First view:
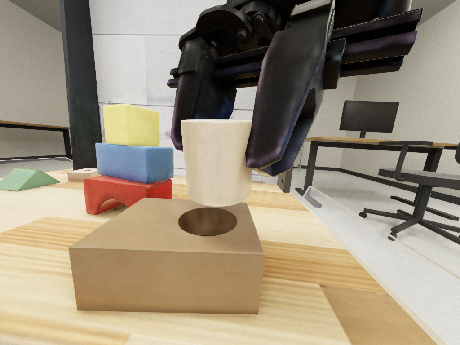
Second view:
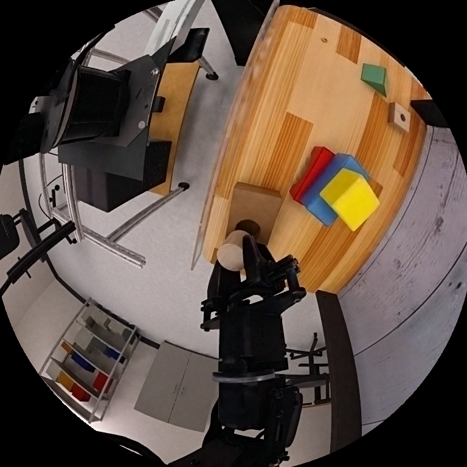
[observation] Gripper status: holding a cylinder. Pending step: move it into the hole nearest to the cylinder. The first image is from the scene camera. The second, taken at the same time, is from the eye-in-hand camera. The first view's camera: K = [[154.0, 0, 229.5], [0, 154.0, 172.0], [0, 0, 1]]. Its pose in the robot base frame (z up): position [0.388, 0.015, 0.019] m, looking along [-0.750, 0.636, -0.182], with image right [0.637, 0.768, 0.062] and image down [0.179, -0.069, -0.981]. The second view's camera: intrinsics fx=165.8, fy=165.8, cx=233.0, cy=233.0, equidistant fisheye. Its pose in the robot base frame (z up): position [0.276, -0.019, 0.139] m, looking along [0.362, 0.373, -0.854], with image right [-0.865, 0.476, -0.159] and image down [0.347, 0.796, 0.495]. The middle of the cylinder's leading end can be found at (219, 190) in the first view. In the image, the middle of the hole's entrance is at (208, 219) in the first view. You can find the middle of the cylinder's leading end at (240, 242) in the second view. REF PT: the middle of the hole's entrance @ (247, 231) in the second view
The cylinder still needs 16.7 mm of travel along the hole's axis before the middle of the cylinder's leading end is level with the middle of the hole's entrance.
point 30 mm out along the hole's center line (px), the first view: (210, 159)
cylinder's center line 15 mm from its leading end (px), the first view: (219, 157)
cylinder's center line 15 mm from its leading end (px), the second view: (236, 249)
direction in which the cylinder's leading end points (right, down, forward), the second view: [0.30, -0.40, 0.86]
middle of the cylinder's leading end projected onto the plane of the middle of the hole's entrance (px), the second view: (242, 234)
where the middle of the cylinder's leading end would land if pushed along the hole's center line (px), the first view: (217, 224)
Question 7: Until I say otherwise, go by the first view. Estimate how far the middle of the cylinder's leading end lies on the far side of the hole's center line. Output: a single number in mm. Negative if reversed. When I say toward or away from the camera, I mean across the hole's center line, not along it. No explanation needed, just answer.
-4.8
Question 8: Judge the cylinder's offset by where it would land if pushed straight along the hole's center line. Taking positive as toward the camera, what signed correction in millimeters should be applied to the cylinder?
-4.8 mm
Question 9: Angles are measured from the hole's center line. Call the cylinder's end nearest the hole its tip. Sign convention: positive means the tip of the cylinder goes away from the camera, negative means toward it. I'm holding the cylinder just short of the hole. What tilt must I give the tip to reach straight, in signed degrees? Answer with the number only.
-9
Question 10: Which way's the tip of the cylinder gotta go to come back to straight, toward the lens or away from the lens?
Toward
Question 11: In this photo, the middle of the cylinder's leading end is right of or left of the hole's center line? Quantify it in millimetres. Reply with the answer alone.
4.6 mm right
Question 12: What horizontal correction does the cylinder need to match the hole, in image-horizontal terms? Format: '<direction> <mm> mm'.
left 4.6 mm
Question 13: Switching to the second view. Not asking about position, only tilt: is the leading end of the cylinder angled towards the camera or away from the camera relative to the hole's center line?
away
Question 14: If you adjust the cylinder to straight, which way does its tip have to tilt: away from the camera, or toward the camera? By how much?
Toward the camera, 4 degrees
